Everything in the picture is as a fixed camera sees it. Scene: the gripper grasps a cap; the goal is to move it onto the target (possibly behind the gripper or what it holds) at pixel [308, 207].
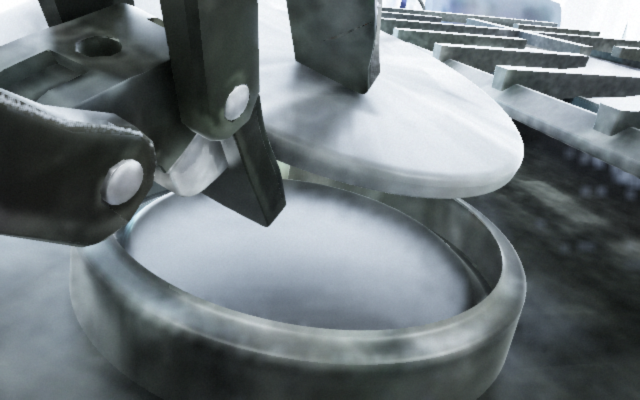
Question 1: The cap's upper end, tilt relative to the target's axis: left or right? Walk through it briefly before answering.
Bottom at x=328, y=79
10 mm back along its center line: x=341, y=45
If it were straight, that would be at x=335, y=42
The difference has a component of 6.4 px right
At about 3.71 px/mm, that's 6.4 / 3.71 = 1.7 mm
Its upper end leans asin(1.7 / 10) = 10° that way, so its bottom points left
Final answer: Right
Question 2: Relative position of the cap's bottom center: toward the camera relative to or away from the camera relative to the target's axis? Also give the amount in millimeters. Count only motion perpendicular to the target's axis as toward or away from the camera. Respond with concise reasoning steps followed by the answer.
Bottom at x=328, y=79, target at x=308, y=207
Gap along the axis ≈ 34.7 mm
Pushed straight on, it lands at x=308, y=192
Its miss has a component of 15.4 px away from the camera
Scale that way ≈ 1.35 px/mm
Offset = 15.4 / 1.35 = 11.4 mm
Final answer: 11.4 mm away
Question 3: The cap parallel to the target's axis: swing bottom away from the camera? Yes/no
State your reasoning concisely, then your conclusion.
If it were straight, the cap would be seen about 80° from end-on
It's seen about 72° from end-on
Its upper end leans 80 - 72 = 8° toward the camera, so its bottom points away from the camera
Final answer: No
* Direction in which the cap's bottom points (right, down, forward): [-0.32, 0.79, 0.52]
